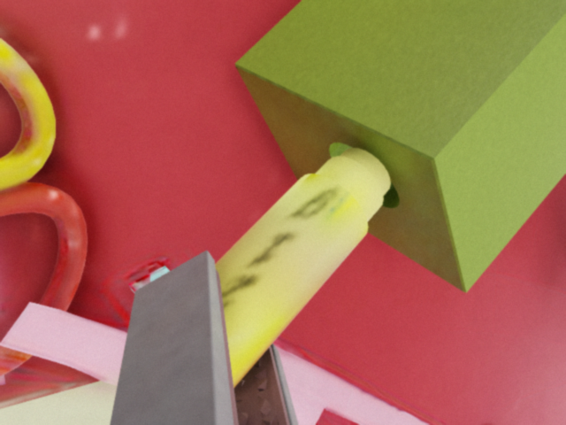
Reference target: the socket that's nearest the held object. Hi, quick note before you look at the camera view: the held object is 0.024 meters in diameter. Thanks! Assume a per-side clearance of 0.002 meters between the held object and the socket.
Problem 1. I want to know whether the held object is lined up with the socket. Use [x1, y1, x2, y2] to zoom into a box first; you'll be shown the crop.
[170, 60, 520, 410]
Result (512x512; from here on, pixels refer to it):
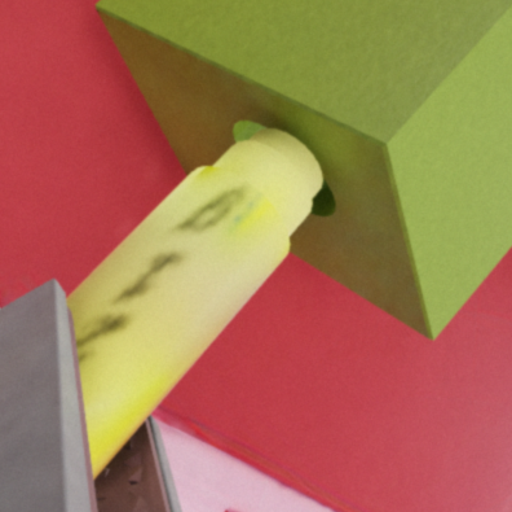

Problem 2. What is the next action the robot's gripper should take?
Swing the held object's tail end 13.9° further from the camera, pivoting on its leading end. Shift the held object 10.3 mm further from the camera. Then guide it straight in.

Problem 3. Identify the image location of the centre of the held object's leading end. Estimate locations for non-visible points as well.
[286, 163]

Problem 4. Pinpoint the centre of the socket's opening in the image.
[283, 169]

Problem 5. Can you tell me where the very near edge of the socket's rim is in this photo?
[299, 151]

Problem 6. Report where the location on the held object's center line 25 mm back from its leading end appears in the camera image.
[210, 245]

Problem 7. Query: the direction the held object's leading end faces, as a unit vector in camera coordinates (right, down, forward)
[0.63, -0.64, 0.44]

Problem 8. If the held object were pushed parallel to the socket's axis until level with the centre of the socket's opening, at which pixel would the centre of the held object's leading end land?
[293, 155]
